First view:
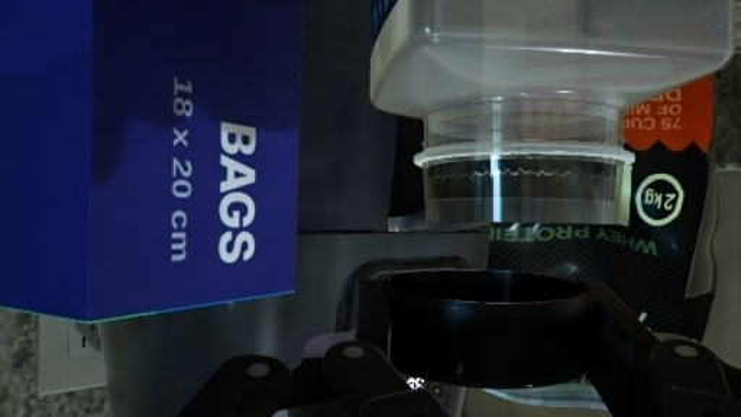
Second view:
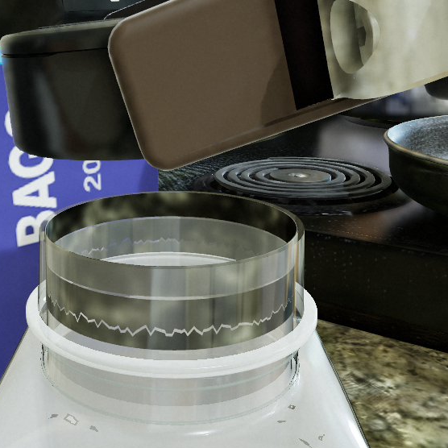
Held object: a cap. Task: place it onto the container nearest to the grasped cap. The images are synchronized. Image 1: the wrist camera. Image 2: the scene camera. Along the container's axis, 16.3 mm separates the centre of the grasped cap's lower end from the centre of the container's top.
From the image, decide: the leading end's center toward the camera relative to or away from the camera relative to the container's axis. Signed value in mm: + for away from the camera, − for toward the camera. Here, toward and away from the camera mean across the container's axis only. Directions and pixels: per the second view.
8.8

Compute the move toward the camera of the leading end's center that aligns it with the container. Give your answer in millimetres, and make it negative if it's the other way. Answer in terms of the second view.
8.8

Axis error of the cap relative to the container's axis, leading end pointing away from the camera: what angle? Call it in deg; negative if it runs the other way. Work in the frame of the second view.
1

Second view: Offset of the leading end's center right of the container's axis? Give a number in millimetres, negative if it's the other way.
-2.4

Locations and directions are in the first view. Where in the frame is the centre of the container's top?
(518, 222)

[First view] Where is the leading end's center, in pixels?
(482, 283)

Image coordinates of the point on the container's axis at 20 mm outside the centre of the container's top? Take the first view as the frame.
(517, 299)

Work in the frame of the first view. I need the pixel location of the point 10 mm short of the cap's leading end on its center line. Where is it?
(482, 321)

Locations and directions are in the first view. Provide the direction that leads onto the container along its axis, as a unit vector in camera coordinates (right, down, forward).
[0.02, -1.00, 0.02]

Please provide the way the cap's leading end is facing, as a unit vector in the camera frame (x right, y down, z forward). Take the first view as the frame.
[0.01, -1.00, -0.04]

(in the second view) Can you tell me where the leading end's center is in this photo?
(155, 127)

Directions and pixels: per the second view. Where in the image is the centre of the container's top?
(167, 222)

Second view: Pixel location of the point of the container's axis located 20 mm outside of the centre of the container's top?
(169, 113)

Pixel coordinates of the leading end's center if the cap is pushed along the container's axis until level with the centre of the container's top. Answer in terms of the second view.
(155, 210)

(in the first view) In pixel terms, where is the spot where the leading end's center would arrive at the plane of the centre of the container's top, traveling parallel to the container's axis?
(483, 222)
